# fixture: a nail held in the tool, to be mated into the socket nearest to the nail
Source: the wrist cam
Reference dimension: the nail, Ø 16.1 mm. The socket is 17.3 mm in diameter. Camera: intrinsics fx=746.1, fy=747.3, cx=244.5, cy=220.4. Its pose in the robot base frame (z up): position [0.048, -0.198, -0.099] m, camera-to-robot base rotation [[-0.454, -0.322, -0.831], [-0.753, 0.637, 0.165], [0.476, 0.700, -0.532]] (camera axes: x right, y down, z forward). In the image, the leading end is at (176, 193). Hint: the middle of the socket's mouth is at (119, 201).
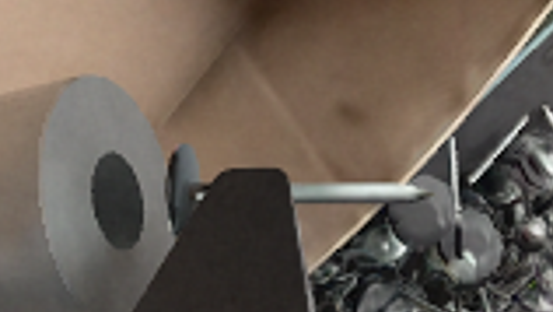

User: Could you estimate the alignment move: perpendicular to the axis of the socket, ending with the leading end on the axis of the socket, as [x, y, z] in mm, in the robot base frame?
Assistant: [-3.2, -0.7, -1.6]

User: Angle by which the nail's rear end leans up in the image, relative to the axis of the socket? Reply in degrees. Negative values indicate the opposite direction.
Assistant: -9

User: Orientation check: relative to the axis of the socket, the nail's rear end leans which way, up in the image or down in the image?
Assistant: Down

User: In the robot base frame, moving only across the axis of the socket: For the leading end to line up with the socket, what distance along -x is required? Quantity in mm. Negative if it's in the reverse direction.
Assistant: 3.2

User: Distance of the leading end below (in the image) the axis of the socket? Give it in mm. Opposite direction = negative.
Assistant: 0.1

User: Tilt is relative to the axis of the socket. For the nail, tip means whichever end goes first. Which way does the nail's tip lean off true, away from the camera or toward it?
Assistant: Toward

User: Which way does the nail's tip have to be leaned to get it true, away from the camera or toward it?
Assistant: Away
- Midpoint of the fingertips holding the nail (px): (249, 178)
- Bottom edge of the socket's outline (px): (127, 251)
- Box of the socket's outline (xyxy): [91, 151, 143, 250]
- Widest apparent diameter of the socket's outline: 100 px
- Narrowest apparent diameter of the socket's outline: 50 px
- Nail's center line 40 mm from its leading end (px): (432, 193)
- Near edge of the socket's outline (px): (92, 205)
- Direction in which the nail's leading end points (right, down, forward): [-0.98, -0.01, 0.20]
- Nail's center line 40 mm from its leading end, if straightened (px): (428, 152)
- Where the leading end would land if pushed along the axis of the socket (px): (108, 203)
